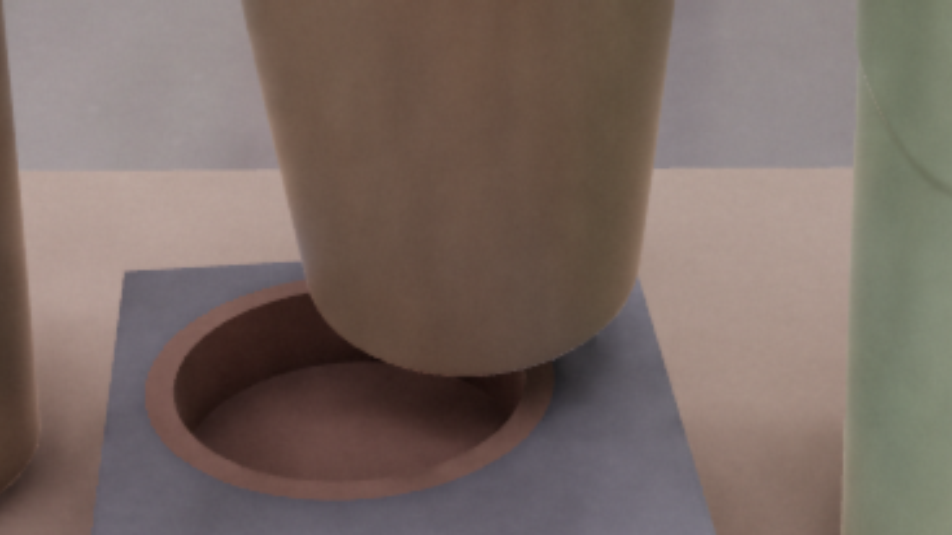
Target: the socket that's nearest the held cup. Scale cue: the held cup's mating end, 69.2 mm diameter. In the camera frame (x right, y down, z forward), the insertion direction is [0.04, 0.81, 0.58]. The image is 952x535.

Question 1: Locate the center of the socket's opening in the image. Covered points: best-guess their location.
[349, 377]
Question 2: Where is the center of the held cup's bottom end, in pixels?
[471, 262]
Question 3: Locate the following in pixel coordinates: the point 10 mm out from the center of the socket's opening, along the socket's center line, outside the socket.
[346, 335]
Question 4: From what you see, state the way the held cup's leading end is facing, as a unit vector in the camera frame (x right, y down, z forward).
[0.07, 0.67, 0.74]
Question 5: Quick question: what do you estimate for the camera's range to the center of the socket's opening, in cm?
39.5 cm
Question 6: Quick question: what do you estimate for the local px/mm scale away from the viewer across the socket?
2.7
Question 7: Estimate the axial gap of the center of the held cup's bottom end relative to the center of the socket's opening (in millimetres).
19.9 mm
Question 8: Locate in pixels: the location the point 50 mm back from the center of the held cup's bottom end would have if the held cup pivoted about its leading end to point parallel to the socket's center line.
[467, 25]
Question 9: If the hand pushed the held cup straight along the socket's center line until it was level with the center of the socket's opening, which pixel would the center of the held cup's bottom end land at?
[472, 346]
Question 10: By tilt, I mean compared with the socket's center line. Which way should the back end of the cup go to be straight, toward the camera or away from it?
Away from the camera, by 12°.
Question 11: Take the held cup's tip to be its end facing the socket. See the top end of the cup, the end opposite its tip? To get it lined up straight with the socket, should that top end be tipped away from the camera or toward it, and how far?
Away from the camera, 12 degrees.
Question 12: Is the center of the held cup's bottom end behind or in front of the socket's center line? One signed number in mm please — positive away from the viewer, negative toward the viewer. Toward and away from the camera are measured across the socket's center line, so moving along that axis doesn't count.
+10.0
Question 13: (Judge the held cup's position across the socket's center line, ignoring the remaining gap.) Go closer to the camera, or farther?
Closer.
